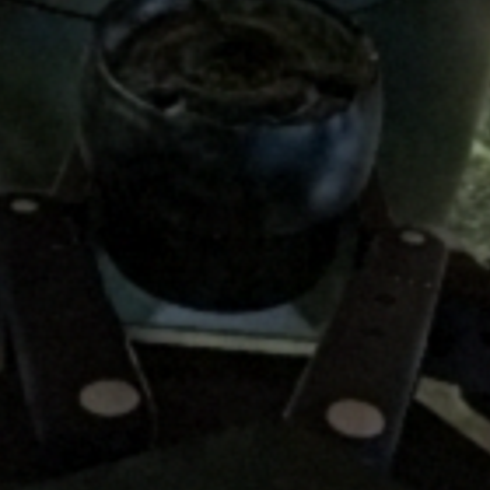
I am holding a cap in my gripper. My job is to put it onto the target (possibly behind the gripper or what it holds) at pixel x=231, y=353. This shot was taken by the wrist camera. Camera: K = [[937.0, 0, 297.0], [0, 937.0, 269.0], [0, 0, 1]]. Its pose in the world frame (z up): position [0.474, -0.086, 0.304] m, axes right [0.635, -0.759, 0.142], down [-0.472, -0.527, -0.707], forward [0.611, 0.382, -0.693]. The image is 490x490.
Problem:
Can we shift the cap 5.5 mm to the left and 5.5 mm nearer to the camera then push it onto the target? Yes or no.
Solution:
No. That move goes the wrong way. Move the cap 5.5 mm to the right and 5.5 mm nearer to the camera. Then guide it straight on.
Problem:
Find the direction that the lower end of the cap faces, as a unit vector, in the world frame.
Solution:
[0.00, -0.01, -1.00]
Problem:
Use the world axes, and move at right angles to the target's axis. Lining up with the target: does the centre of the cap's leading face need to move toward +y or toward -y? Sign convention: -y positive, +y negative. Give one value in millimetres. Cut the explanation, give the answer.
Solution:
+7.8
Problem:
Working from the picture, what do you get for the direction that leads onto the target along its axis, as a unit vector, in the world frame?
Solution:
[0.00, 0.00, -1.00]
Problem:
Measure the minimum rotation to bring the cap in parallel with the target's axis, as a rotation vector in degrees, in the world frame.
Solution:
[1, 0, 0]
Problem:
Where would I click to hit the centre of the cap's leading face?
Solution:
(220, 231)
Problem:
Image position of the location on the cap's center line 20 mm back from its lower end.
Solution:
(228, 150)
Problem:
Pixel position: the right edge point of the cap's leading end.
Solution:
(337, 245)
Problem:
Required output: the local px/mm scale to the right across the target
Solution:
4.6
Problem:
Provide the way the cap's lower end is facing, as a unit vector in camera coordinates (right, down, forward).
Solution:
[-0.13, 0.71, 0.69]
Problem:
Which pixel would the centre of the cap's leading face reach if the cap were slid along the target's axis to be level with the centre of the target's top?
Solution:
(208, 331)
